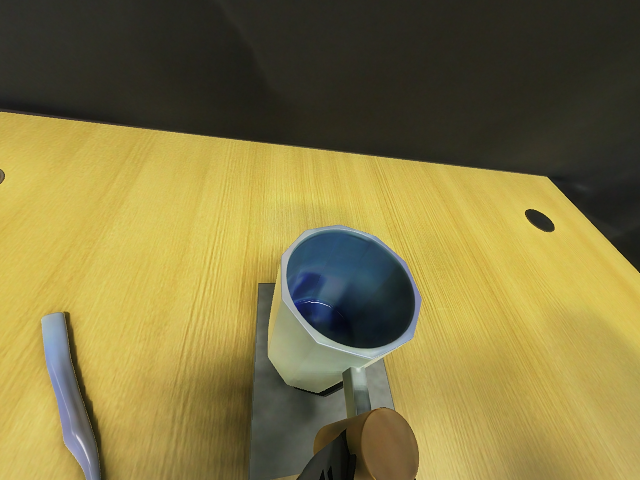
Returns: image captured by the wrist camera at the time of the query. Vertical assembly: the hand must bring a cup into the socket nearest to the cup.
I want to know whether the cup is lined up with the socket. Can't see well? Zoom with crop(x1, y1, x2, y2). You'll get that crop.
crop(210, 210, 450, 450)
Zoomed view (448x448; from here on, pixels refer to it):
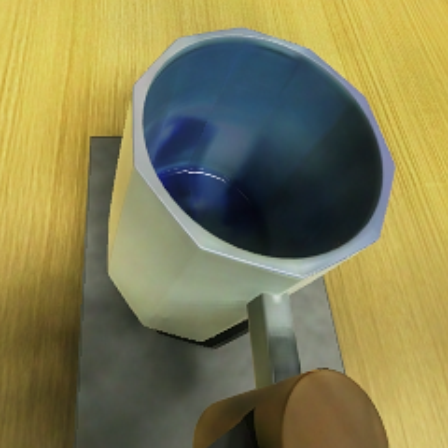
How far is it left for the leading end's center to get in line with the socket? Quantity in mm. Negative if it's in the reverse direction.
-9.8
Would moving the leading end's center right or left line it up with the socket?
Right
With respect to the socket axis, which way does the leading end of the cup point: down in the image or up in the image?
Down
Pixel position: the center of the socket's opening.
(206, 245)
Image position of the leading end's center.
(191, 240)
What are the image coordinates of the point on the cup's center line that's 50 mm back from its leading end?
(219, 197)
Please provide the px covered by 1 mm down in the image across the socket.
2.1
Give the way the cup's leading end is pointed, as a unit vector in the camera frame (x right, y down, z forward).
[-0.24, 0.65, 0.72]
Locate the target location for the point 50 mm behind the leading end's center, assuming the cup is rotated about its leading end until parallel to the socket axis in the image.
(213, 212)
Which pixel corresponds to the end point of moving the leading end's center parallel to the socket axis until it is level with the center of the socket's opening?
(187, 245)
